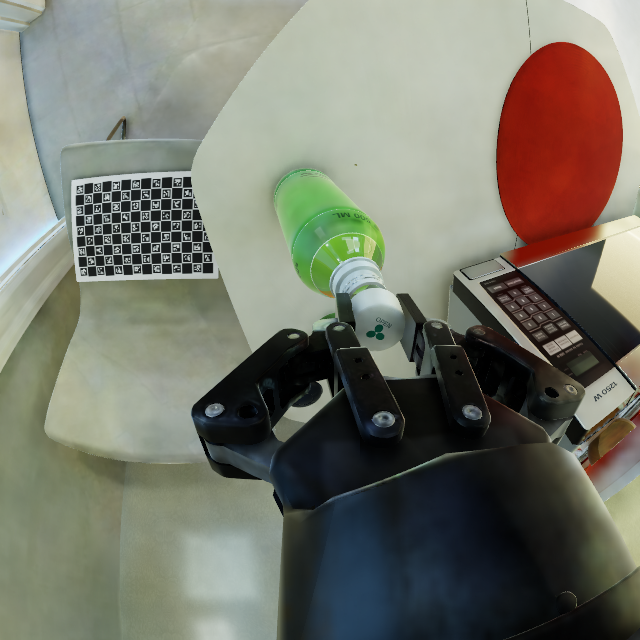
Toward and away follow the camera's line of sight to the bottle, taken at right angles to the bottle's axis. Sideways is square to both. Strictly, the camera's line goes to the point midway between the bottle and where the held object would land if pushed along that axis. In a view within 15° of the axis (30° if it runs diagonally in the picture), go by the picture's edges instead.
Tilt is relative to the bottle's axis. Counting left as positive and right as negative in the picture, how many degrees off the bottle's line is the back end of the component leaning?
8°
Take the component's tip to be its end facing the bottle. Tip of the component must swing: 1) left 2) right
1
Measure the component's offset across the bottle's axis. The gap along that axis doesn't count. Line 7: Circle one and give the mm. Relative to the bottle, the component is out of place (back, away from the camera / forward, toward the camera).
Back, away from the camera, 3.5 mm
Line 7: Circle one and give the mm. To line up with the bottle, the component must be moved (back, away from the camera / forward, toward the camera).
Forward, toward the camera, 3.5 mm
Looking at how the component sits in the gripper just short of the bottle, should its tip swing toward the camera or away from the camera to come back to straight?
Its tip should swing 11° toward the camera.
